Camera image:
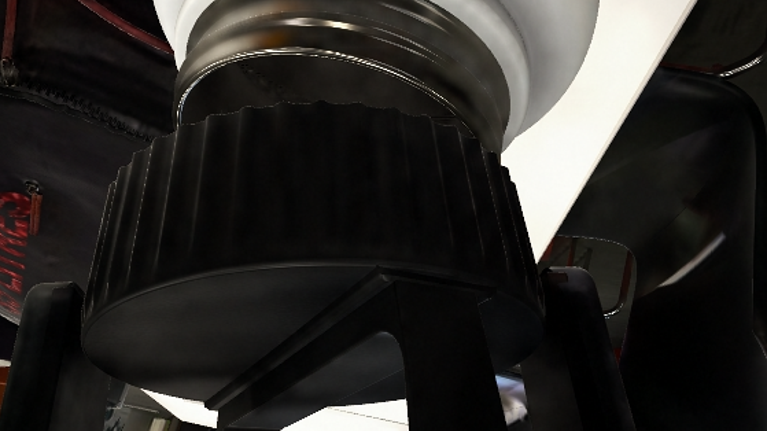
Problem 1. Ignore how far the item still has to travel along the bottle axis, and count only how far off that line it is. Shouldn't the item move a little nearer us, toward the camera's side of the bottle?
Yes

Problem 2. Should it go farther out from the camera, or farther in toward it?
Farther in toward the camera, 2.7 mm.

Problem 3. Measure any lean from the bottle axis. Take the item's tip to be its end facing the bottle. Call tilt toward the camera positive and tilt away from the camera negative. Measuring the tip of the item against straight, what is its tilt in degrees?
-3°

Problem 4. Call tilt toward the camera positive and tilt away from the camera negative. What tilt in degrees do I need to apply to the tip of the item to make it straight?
+3°

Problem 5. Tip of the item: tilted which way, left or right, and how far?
14° to the left

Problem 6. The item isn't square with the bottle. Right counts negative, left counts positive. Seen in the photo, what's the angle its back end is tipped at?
-14°
